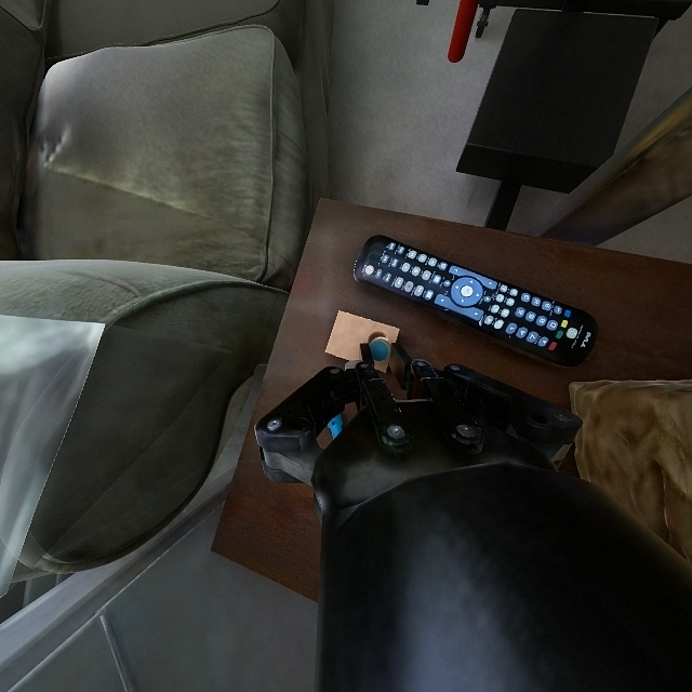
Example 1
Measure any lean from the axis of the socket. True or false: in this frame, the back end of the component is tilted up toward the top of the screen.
False
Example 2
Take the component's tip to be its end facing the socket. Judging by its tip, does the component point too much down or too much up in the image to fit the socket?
up
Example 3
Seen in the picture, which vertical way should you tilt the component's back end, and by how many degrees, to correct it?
Up, 12°
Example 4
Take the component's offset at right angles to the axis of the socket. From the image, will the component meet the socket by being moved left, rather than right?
Yes
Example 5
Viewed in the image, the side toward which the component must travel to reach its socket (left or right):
Left
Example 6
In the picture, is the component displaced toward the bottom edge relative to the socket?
Yes
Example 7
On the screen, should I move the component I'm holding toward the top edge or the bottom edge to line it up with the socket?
top
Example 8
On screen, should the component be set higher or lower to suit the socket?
higher
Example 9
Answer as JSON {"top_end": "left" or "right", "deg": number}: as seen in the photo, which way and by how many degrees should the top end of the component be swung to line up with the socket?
{"top_end": "right", "deg": 5}
